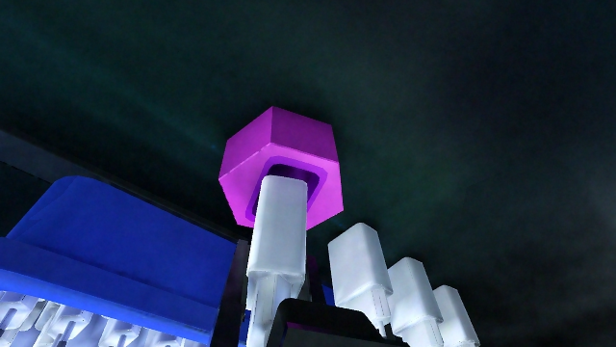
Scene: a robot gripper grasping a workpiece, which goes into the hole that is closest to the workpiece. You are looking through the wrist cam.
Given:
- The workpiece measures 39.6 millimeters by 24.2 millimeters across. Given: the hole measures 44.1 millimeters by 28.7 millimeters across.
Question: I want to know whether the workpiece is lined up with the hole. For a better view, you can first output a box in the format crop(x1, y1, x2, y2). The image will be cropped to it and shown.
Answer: crop(90, 57, 380, 347)
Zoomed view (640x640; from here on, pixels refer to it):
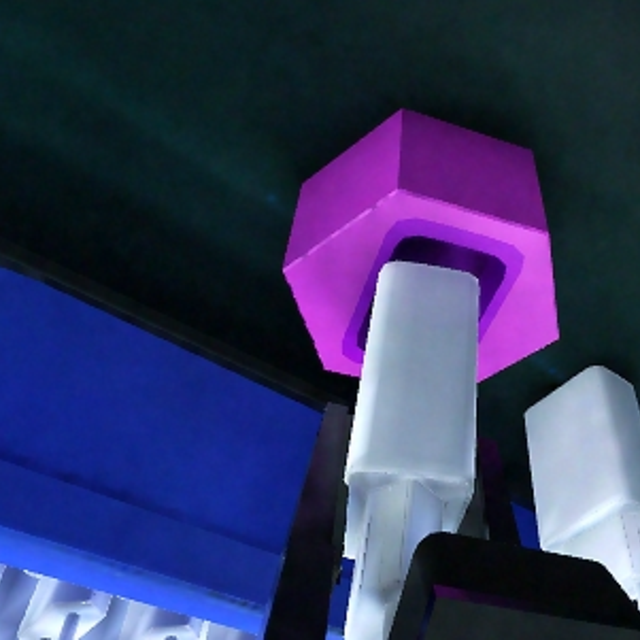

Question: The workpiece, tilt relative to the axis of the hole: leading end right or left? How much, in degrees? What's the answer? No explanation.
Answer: 4° right

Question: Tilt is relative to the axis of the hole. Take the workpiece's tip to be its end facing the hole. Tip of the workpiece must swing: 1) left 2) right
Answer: 1

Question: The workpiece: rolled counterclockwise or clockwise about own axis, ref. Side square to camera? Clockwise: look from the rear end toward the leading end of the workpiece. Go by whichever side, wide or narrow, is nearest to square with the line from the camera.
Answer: clockwise

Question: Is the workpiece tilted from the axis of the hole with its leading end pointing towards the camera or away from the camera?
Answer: towards

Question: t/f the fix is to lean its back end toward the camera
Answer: true

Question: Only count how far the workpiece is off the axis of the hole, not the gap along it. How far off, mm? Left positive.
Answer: 2 mm

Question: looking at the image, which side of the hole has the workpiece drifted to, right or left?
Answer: left

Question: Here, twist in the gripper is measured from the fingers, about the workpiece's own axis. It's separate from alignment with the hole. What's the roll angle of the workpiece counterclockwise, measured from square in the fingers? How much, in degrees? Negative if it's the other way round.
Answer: 8

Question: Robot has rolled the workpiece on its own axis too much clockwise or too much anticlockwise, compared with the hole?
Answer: anticlockwise

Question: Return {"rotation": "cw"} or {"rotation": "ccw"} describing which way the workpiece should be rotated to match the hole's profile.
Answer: {"rotation": "cw"}
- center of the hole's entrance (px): [428, 307]
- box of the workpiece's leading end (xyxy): [364, 253, 484, 371]
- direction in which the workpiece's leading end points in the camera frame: [0.02, -0.69, 0.72]
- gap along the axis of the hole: 4 mm
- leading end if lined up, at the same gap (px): [428, 317]
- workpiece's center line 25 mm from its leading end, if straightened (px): [419, 396]
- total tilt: 5°
